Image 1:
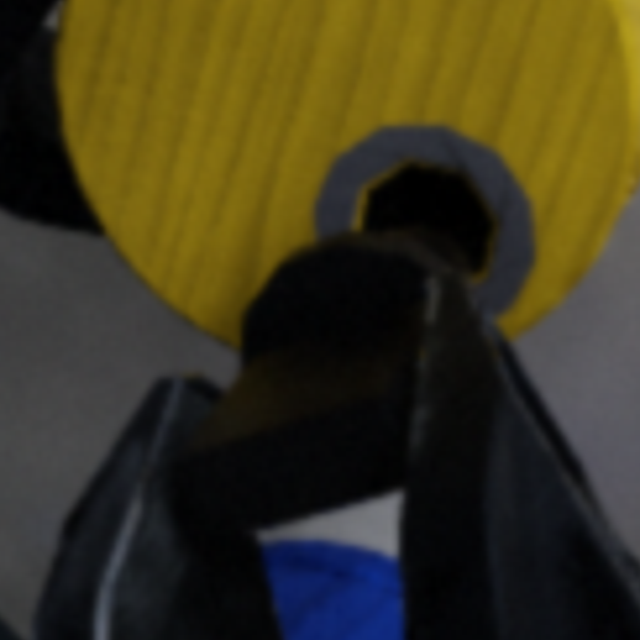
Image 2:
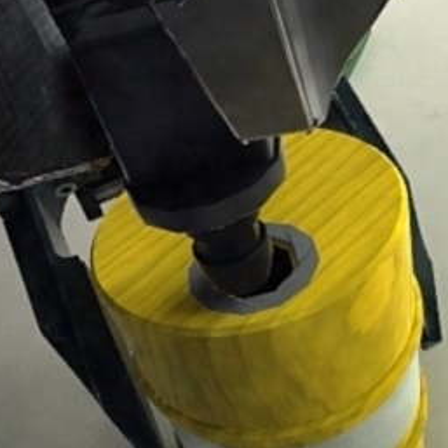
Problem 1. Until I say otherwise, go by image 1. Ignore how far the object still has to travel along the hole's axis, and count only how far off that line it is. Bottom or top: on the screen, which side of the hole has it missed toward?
bottom

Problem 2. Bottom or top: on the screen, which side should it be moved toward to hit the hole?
top
